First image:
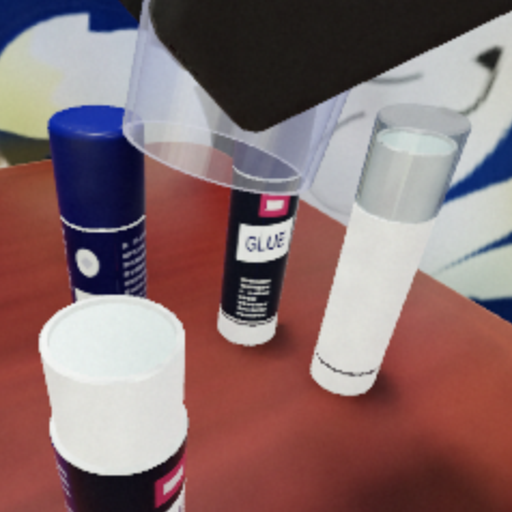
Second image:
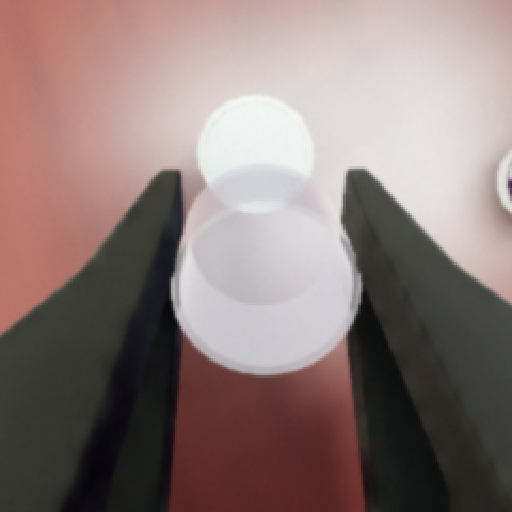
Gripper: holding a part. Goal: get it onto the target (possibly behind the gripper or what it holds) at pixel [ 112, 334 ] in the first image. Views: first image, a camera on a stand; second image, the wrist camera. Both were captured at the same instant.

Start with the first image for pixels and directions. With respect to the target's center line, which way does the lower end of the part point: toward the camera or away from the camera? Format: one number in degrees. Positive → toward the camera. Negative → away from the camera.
5
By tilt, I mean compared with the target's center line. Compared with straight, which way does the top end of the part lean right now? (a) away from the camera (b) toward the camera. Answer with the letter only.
a
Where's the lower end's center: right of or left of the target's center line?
Right
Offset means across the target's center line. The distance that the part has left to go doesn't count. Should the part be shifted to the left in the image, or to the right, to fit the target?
It should be shifted to the left.
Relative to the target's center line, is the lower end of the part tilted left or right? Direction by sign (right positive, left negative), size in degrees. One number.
-13
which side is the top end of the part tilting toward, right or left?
right
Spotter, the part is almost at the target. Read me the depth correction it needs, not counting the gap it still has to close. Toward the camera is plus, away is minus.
+4.5 mm
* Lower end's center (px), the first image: (218, 154)
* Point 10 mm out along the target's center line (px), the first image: (108, 277)
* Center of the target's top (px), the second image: (255, 152)
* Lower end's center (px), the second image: (262, 239)
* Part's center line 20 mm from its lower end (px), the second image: (265, 280)
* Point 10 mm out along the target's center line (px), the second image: (254, 149)
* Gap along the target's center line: 25.3 mm
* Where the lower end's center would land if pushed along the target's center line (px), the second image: (263, 231)
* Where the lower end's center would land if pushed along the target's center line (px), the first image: (206, 317)
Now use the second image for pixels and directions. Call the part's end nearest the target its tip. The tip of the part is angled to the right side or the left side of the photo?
It is angled to the left side.
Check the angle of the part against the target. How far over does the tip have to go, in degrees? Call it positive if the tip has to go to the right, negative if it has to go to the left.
+2°
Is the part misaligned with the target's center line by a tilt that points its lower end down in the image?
No
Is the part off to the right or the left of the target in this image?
The right
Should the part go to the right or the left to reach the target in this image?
The left
